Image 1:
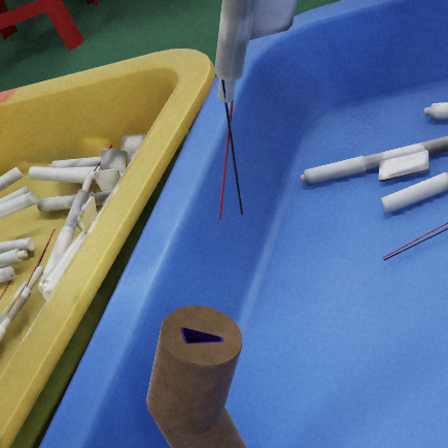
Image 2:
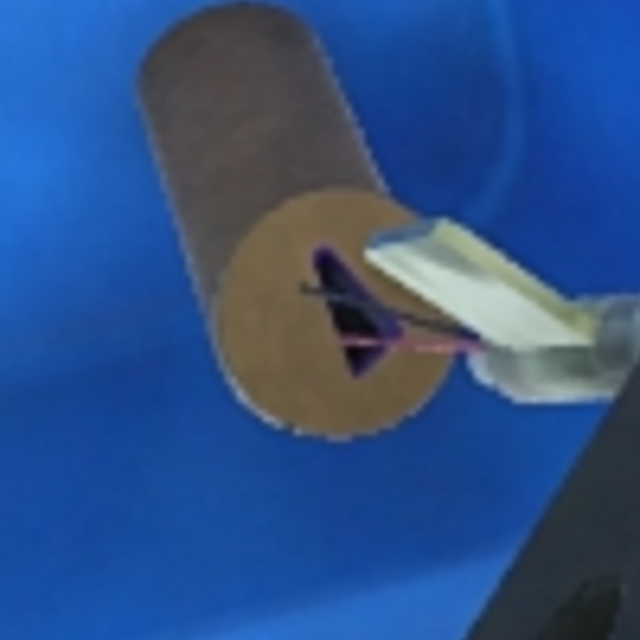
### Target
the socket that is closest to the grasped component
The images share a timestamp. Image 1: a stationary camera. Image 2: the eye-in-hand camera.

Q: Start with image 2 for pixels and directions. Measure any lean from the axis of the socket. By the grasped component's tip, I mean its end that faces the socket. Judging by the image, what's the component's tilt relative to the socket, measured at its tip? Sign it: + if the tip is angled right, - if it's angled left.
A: -12°

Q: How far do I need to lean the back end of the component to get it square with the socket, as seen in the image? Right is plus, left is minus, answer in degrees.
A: -12°

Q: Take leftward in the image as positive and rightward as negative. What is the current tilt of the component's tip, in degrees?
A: 12°

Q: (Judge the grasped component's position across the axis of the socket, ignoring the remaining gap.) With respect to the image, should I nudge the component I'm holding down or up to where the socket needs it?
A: up

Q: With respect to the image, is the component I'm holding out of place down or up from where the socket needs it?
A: down

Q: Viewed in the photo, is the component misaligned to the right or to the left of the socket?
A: Left

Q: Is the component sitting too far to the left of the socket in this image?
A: Yes
